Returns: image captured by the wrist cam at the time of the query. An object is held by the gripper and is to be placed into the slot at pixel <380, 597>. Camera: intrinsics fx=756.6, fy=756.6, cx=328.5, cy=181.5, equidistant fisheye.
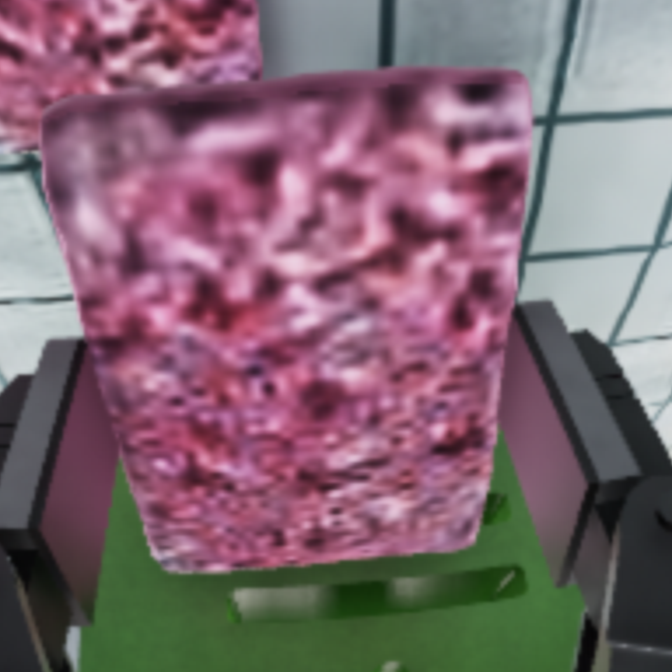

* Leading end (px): (319, 558)
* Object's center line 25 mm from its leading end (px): (312, 476)
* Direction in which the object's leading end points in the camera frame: [0.03, 0.89, 0.46]
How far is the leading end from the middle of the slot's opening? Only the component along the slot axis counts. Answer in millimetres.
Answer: Unclear from this far: about 4 to 22 mm. A closer look would help.
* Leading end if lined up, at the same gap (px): (388, 575)
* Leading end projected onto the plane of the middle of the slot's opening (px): (316, 582)
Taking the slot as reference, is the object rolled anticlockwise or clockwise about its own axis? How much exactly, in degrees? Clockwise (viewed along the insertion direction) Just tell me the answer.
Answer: 1 deg clockwise
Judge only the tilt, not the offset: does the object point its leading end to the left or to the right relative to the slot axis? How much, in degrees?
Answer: 7 deg right
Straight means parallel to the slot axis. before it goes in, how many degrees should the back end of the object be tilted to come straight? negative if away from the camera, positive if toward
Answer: +14°
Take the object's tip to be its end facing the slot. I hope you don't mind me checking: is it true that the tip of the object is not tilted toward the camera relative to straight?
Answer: No
